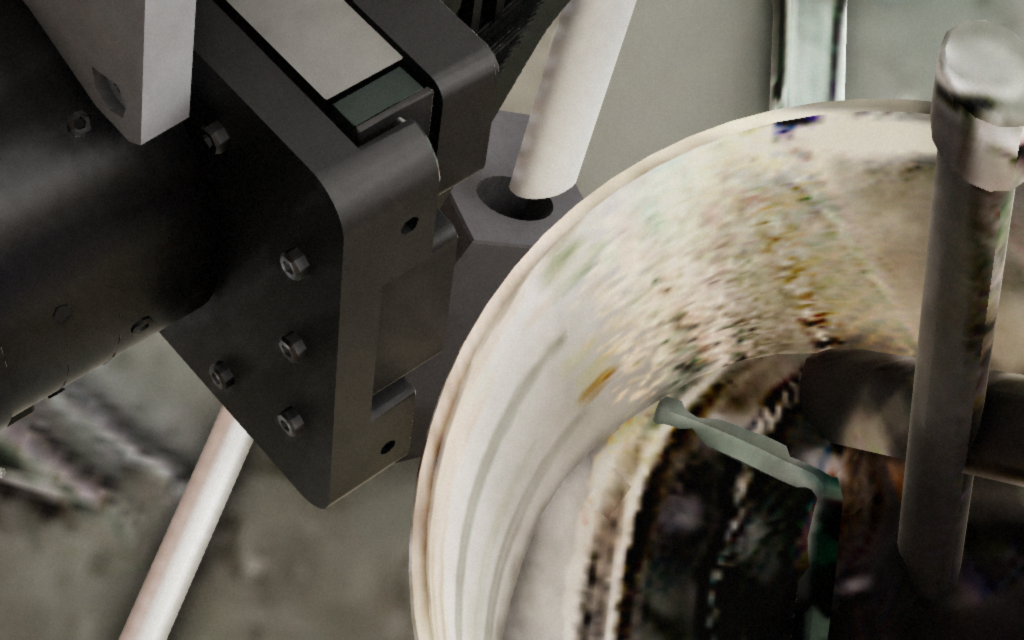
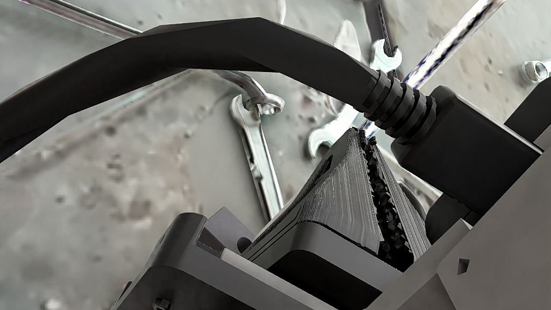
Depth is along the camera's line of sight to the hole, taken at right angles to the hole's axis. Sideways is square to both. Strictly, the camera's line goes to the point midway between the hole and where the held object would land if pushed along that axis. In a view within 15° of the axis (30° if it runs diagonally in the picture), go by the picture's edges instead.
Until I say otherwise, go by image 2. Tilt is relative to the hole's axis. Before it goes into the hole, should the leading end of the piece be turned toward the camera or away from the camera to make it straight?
toward

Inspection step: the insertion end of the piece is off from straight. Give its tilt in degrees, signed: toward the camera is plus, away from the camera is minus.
-20°

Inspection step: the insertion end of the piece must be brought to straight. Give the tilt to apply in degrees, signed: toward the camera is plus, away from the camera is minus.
20°

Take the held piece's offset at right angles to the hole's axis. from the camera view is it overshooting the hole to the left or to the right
to the right

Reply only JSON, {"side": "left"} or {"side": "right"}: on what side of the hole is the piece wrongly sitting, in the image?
{"side": "right"}

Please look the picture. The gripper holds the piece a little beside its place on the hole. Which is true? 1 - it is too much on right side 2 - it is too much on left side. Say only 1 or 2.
1
